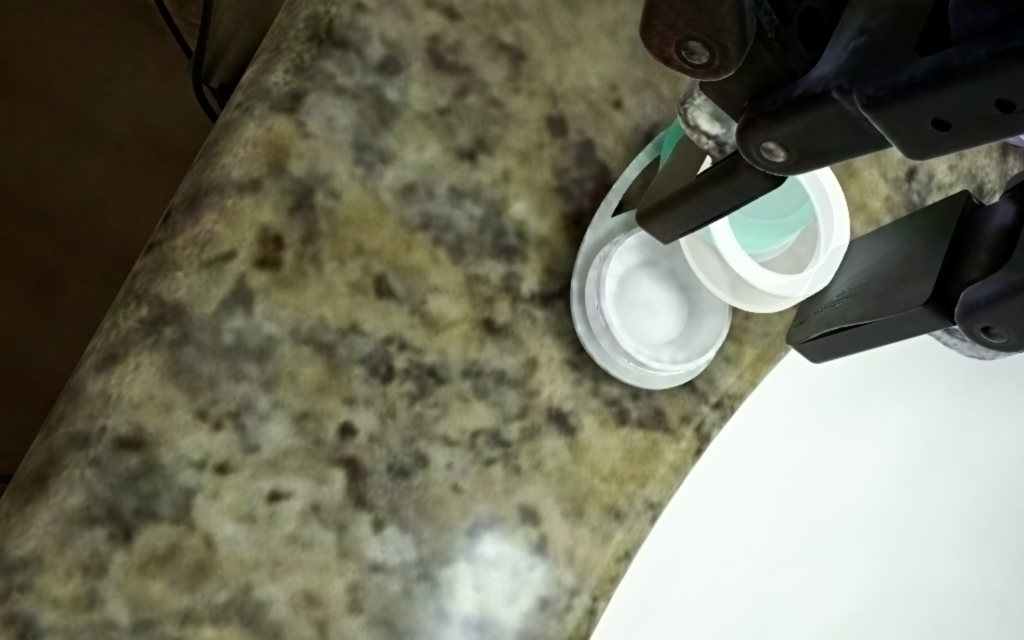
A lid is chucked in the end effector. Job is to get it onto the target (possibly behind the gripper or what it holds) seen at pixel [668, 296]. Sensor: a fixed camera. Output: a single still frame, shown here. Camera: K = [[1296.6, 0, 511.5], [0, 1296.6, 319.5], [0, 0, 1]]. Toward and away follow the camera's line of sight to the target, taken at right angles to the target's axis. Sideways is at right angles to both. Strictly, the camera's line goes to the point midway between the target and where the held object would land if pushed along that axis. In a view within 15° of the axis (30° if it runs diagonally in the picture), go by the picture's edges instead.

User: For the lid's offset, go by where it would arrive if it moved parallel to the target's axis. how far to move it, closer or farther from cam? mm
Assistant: closer, 17.3 mm
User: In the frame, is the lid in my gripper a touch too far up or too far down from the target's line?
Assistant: up
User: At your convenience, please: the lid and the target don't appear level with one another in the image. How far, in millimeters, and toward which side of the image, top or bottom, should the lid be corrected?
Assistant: Toward the bottom, 5.2 mm
